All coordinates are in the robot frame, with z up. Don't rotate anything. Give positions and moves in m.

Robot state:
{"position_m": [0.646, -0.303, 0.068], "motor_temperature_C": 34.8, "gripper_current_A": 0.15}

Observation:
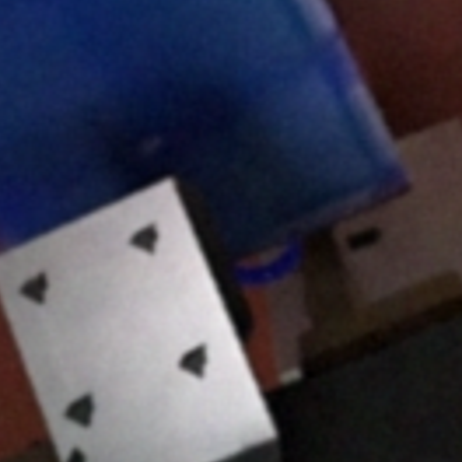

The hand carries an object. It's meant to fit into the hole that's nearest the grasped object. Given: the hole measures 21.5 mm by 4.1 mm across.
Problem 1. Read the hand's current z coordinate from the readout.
0.068
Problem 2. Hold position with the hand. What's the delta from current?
[0.000, 0.000, 0.000]
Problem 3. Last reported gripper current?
0.15 A
